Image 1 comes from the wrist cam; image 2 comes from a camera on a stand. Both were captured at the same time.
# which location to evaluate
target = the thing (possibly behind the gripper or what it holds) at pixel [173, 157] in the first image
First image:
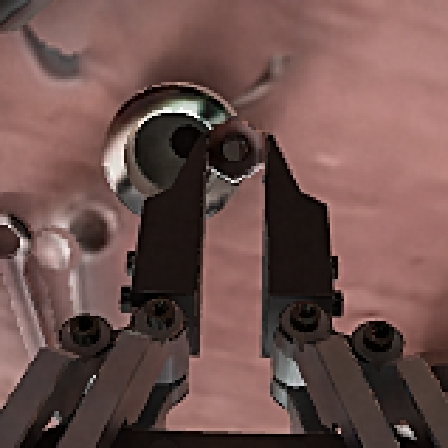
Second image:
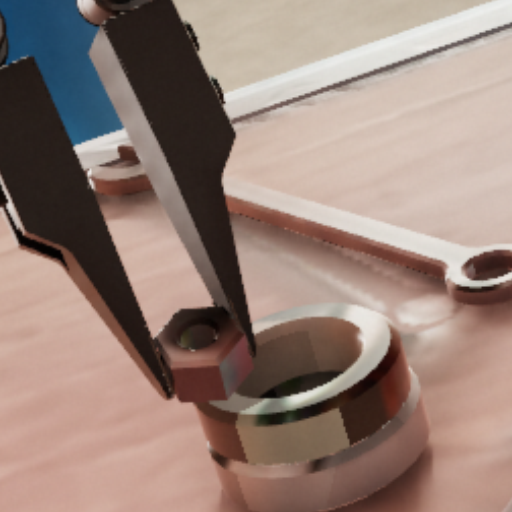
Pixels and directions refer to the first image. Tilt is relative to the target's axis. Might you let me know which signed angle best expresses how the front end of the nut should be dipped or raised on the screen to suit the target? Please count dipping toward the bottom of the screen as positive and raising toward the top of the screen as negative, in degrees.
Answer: -16°
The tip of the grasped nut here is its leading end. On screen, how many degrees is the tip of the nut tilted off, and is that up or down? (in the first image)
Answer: 16°, down
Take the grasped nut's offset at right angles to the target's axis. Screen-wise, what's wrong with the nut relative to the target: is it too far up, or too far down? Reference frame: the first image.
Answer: It's too far up on the screen.
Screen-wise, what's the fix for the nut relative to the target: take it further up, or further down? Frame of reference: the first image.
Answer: Take it further down on the screen.
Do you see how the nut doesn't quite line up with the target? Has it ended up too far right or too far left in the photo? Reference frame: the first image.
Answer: It's ended up too far right.
